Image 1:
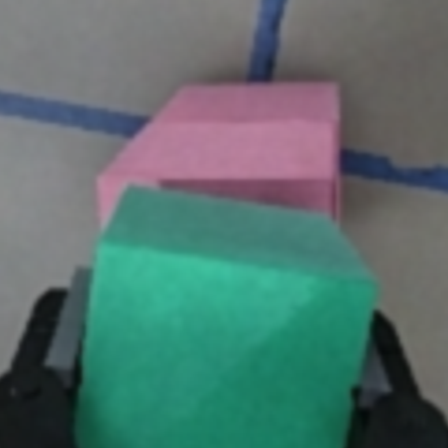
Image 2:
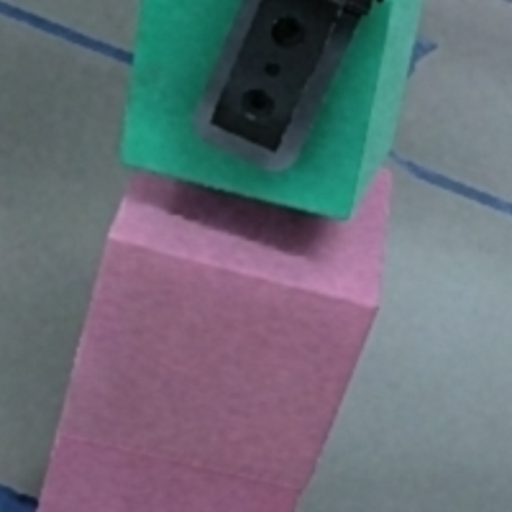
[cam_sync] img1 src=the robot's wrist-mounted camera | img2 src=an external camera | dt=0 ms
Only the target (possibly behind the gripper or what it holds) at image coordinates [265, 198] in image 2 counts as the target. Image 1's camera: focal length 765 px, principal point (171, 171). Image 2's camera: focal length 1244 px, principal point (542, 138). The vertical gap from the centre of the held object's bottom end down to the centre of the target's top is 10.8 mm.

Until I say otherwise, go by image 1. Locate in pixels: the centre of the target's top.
(215, 290)

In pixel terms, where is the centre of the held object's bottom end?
(210, 300)

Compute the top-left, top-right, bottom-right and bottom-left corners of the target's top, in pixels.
(95, 176), (334, 179), (331, 400), (112, 386)

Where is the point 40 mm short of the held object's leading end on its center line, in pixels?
(214, 375)

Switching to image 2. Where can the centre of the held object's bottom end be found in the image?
(265, 156)

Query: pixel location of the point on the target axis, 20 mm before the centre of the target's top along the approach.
(288, 127)

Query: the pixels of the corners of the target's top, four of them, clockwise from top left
(163, 102), (393, 169), (380, 307), (105, 234)

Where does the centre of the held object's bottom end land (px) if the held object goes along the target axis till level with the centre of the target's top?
(253, 193)

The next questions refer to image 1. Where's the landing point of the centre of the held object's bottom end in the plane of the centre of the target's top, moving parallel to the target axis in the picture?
(216, 280)

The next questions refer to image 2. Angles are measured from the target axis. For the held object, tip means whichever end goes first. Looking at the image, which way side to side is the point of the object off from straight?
Right

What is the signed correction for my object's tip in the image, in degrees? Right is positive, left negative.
-7.2°

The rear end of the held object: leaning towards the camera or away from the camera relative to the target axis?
away

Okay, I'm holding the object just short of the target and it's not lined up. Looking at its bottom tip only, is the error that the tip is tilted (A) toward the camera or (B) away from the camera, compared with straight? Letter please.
A

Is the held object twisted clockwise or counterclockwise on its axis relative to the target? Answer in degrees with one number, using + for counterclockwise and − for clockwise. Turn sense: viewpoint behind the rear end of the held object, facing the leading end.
-10.7

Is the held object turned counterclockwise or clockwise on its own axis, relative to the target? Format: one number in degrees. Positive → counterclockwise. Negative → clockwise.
-10.7

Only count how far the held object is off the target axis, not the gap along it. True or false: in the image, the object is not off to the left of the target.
False

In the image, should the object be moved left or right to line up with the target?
Right
